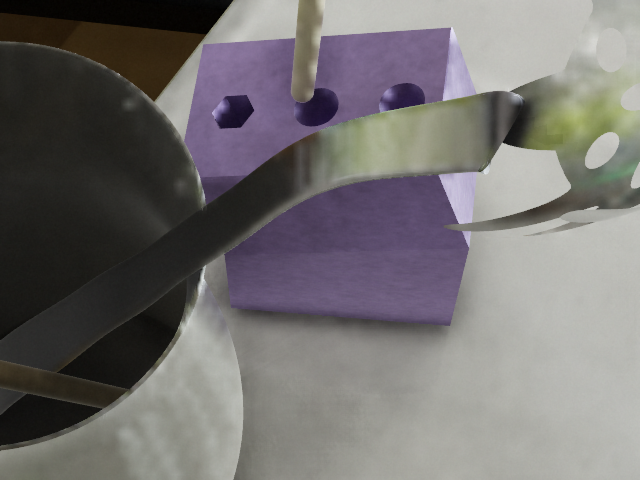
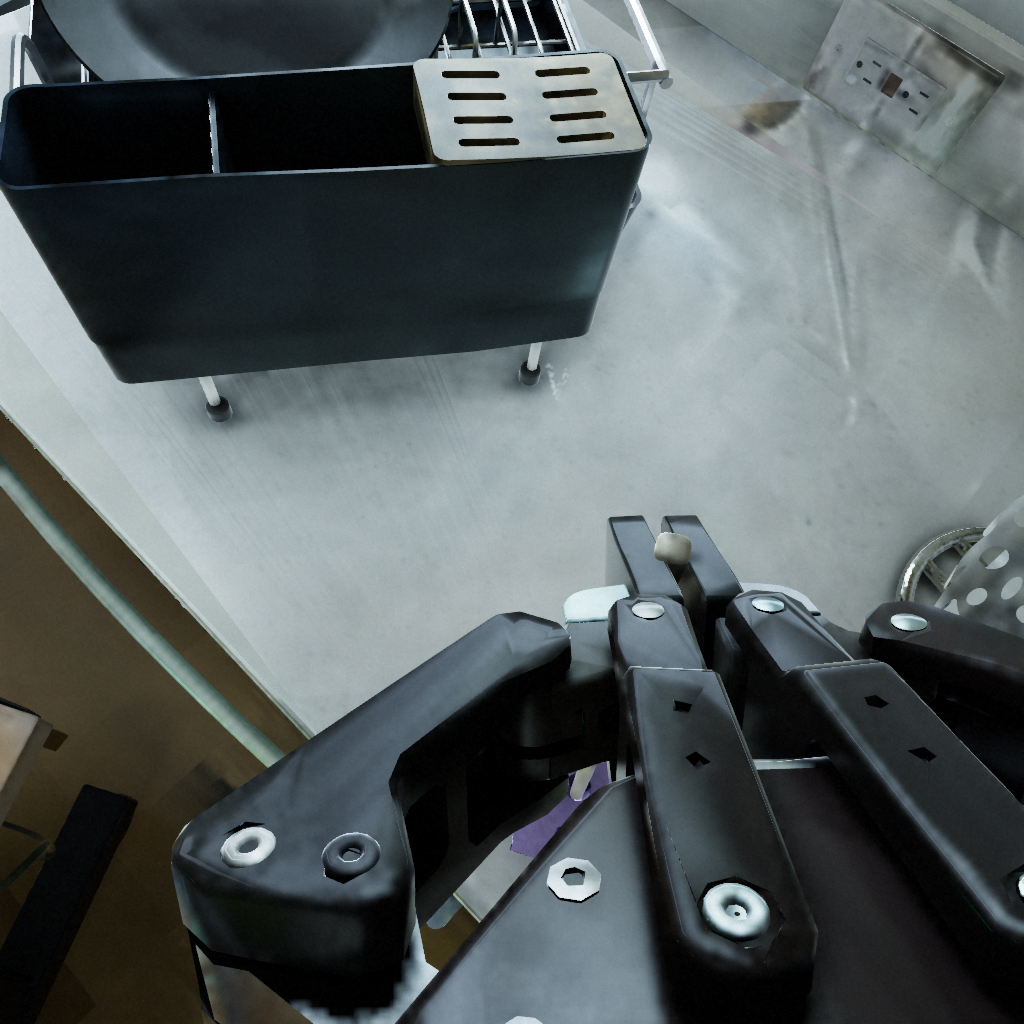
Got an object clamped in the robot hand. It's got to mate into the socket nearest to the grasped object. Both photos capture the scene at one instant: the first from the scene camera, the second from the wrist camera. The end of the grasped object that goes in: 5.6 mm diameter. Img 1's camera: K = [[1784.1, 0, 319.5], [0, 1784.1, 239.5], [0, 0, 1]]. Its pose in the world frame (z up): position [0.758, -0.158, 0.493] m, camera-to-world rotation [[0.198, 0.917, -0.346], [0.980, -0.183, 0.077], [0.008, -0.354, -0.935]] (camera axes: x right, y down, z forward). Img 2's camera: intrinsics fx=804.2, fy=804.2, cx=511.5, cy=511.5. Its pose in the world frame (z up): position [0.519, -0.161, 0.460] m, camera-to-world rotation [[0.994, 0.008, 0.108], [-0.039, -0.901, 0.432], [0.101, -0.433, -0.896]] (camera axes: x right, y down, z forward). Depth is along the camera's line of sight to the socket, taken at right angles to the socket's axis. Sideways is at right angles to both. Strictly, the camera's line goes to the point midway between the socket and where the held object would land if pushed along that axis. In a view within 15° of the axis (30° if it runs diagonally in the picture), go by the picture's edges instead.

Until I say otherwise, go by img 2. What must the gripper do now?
Tilt the object's tail end 7° to the left and 19° toward the bottom of the picture, pivoting on its leading end. Move the object 1.9 mm toward the top of the picture. Then push it straight in.
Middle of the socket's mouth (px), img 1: [316, 107]
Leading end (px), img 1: [302, 94]
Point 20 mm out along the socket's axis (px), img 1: [291, 57]
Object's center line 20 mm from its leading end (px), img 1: [306, 48]
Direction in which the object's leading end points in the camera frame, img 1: [-0.06, 0.45, 0.89]
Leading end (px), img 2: [576, 793]
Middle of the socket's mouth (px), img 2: [578, 787]
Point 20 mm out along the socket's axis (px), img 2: [575, 794]
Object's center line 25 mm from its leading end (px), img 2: [581, 781]
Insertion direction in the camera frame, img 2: [0.13, 0.19, 0.97]
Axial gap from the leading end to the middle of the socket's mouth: 5.2 mm
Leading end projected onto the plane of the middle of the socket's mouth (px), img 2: [576, 792]
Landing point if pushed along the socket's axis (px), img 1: [308, 107]
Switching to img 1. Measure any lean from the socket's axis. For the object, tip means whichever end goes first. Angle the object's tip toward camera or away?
toward
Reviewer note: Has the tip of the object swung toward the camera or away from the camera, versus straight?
The tip has swung 12° away from the camera.
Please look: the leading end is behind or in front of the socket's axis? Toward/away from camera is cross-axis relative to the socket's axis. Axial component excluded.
Behind
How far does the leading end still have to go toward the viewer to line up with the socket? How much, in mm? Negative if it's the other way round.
+1.0
